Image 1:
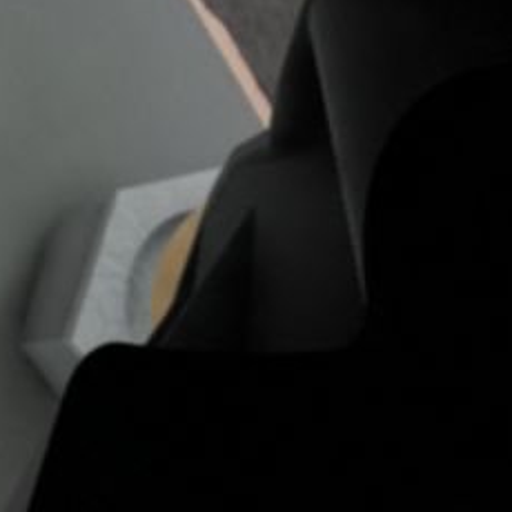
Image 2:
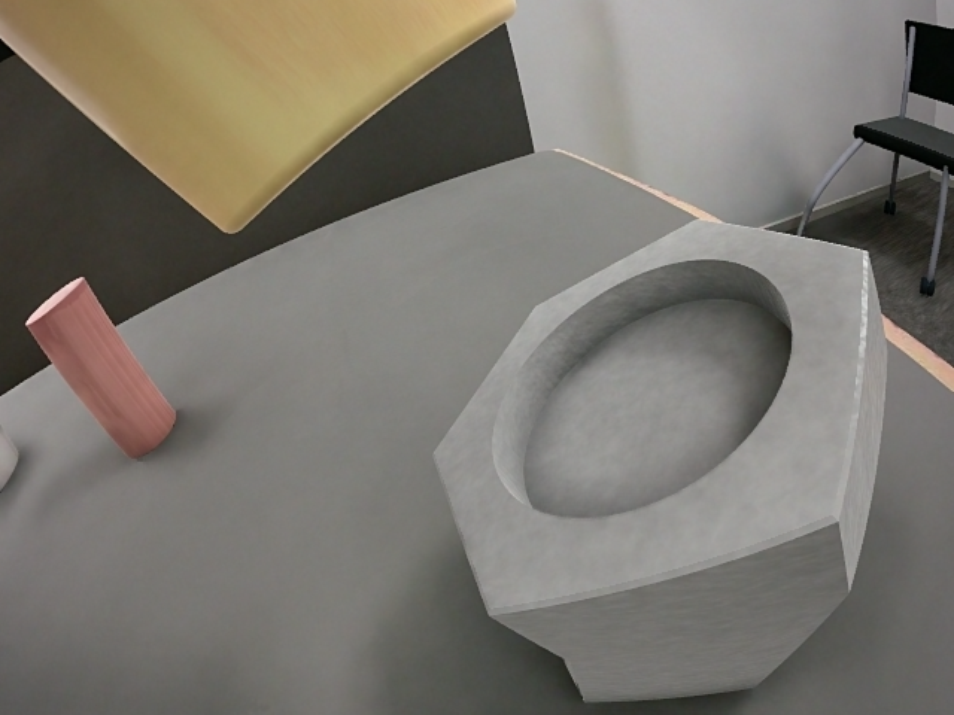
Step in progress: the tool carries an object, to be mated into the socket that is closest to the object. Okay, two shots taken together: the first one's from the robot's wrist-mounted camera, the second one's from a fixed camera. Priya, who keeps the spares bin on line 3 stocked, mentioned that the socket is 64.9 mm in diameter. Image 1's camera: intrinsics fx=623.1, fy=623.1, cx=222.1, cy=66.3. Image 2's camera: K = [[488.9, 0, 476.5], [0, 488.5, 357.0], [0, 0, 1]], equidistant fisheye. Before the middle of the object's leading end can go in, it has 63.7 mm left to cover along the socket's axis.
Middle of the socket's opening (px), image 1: (215, 297)
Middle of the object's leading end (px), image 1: (256, 302)
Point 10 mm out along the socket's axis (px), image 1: (224, 297)
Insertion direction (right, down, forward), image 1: [-0.30, 0.34, 0.89]
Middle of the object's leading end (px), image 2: (369, 116)
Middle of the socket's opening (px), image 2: (627, 367)
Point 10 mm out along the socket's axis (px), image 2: (602, 330)
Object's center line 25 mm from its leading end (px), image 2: (274, 5)
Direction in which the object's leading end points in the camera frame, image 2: [0.57, 0.66, 0.49]
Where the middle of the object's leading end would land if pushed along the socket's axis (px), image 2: (588, 384)
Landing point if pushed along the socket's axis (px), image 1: (192, 304)
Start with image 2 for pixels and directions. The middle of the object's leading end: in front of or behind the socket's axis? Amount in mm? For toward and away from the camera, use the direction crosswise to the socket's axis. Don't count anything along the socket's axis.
Behind, 3.2 mm
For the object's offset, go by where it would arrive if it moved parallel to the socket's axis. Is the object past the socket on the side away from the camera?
Yes
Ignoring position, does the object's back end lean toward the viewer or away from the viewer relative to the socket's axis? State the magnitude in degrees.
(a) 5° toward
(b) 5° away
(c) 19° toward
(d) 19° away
a
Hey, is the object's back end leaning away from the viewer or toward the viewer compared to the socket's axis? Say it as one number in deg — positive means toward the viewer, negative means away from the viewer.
5
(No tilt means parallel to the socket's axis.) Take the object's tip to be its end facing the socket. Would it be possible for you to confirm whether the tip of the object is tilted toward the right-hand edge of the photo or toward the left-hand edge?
It is tilted toward the left-hand edge.
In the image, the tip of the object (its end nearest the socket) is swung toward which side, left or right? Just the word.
left
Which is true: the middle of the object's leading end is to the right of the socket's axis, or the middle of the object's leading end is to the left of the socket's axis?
Left
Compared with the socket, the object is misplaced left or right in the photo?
Left
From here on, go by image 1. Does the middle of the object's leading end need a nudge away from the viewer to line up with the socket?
Yes
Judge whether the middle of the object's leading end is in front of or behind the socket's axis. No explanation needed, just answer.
In front
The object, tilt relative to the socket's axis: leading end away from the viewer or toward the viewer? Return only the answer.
Toward
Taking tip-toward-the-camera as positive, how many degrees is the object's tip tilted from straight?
5 degrees
